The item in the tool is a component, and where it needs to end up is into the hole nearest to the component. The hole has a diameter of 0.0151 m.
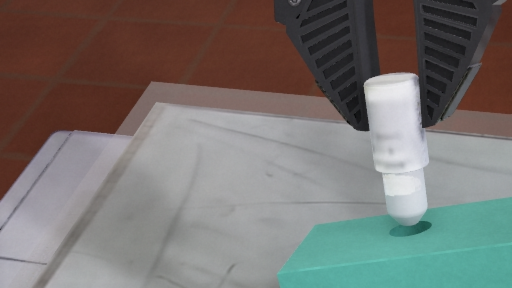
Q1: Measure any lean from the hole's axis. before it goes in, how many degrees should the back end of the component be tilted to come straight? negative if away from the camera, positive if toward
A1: -3°
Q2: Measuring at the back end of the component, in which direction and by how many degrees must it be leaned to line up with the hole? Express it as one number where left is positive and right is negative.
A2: +5°
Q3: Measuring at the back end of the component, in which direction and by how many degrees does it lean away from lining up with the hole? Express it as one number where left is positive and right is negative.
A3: -5°
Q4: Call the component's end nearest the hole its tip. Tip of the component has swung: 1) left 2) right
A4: 1
